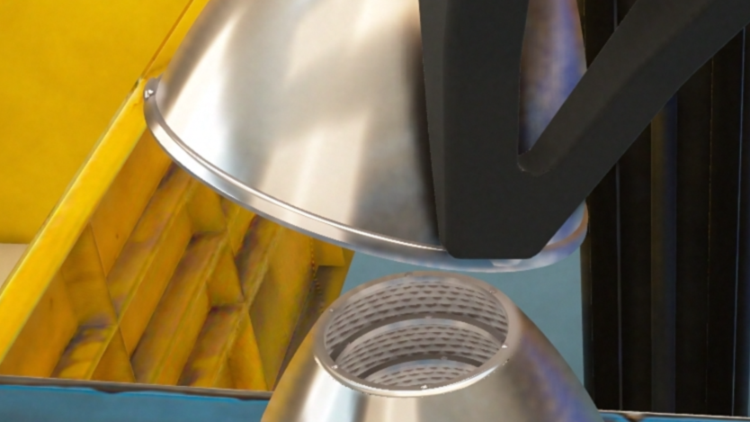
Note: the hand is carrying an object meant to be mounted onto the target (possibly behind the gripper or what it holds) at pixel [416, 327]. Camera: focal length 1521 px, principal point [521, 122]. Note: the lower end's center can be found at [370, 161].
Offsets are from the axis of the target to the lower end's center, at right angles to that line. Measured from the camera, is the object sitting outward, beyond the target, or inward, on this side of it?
Outward
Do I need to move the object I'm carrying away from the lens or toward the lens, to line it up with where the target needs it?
I need to move it toward the lens.
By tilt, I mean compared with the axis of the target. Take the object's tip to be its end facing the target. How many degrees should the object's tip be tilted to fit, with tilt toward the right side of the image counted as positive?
22°
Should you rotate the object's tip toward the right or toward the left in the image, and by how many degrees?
Toward the right, 22°
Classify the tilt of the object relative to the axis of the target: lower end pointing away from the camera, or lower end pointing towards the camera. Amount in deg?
8° towards
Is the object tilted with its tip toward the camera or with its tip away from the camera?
It's tilted 8° with its tip toward the camera.
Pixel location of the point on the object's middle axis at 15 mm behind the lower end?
[397, 74]
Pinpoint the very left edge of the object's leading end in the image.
[143, 102]
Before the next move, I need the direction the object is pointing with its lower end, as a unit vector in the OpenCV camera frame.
[-0.31, 0.91, 0.29]
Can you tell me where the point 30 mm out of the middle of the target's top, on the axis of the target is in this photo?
[401, 159]
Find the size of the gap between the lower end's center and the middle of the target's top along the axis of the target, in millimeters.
20.8
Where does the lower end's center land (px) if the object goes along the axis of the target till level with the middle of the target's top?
[381, 271]
